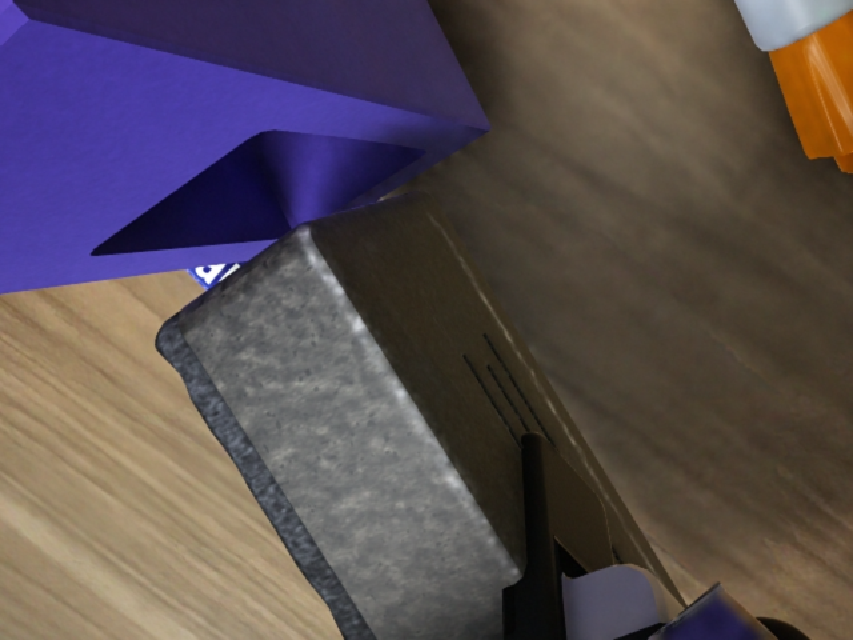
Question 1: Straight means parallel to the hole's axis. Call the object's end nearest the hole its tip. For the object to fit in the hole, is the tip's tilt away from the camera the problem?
No
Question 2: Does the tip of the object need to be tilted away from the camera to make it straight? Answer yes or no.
yes
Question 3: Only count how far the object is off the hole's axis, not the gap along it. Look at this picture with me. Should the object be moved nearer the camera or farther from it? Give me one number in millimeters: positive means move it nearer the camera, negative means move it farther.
+5.0 mm
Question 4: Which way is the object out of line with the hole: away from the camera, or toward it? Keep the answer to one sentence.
It is out of line away from the camera.
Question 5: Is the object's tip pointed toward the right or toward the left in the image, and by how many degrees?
Toward the left, 6°
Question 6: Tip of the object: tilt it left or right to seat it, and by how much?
Right by 6°
